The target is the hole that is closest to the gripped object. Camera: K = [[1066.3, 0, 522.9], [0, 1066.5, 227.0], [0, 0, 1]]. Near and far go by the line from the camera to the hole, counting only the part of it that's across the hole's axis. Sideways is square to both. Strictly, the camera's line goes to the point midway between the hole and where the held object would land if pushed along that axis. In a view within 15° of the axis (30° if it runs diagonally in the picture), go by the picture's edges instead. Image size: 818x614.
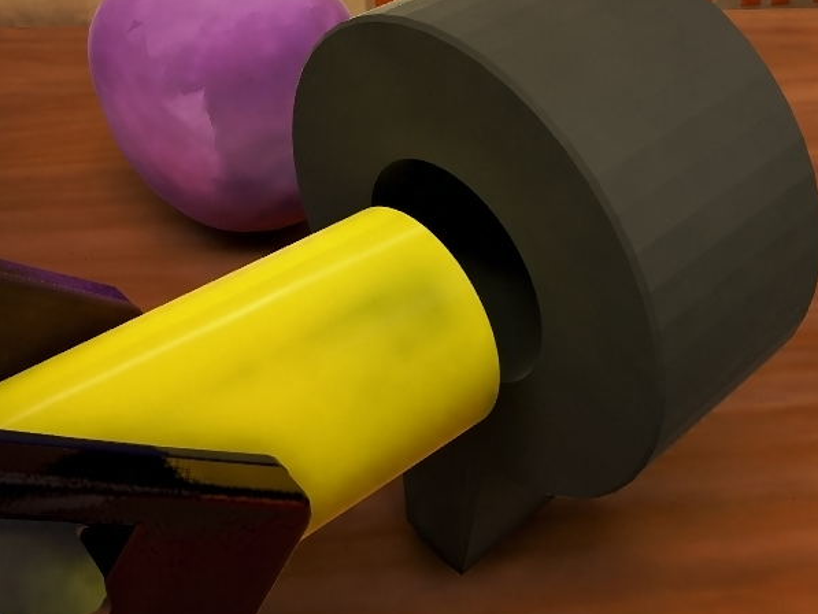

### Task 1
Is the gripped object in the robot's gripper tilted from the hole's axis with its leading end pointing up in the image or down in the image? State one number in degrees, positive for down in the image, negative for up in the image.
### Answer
+3

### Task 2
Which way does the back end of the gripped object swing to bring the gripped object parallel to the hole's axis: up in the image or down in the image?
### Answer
Down

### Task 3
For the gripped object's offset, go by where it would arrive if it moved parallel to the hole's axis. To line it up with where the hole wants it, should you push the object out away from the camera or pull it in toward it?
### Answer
Pull in

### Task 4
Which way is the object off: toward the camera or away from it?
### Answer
Away from the camera, 3 mm.

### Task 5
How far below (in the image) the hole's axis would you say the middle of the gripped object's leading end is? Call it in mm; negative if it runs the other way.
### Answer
+2
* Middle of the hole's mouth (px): (451, 274)
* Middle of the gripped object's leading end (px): (420, 315)
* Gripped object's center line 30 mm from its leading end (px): (204, 436)
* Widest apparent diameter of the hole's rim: 251 px
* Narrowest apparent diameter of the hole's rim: 126 px
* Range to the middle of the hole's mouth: 13.3 cm
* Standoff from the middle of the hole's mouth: 5 mm
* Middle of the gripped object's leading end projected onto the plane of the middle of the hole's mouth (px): (451, 296)
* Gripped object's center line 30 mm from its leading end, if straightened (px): (211, 449)
